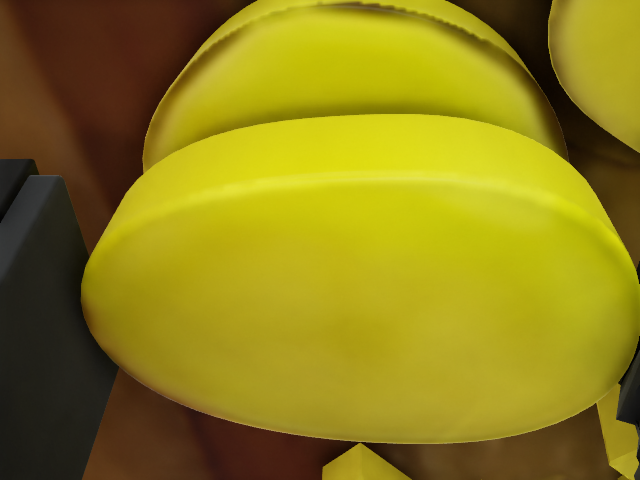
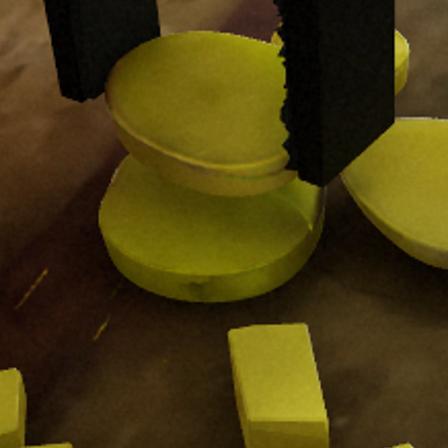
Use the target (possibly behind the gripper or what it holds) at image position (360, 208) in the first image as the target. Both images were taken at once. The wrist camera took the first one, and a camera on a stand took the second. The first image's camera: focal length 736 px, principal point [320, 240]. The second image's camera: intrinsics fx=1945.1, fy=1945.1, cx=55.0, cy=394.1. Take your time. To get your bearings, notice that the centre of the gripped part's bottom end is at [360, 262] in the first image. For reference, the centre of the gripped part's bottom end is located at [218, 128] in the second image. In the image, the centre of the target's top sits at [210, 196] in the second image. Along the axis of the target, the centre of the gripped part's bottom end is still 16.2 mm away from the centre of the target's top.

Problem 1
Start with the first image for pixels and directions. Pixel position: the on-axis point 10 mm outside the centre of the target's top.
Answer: [360, 259]

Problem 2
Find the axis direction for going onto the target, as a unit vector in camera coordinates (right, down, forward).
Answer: [0.05, -0.66, 0.75]

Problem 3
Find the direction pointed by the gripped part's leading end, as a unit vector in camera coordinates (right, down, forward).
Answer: [0.04, -0.71, 0.70]

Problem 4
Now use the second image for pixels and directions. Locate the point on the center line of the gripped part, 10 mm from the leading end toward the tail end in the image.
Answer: [212, 94]

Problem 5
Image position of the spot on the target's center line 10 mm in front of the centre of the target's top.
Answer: [206, 161]

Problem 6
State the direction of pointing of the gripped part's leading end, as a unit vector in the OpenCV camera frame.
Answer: [0.19, 0.68, 0.71]

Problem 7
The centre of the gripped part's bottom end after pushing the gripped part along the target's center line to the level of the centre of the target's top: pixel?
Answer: [224, 184]

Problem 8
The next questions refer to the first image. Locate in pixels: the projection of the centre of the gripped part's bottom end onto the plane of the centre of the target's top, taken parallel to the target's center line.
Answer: [362, 177]

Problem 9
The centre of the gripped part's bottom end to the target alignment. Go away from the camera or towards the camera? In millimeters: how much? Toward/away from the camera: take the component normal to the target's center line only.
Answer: Away, 5.2 mm

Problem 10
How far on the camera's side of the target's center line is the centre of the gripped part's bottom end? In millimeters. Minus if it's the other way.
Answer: 5.2

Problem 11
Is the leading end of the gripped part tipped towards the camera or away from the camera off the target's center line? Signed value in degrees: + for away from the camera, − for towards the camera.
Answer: -4

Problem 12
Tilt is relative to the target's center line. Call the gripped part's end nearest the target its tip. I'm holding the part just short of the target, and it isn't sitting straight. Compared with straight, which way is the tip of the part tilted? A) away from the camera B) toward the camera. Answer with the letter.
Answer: B

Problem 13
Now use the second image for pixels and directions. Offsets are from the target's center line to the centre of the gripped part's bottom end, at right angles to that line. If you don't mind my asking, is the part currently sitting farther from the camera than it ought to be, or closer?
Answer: farther

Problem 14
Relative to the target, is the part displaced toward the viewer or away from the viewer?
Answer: Away from the viewer
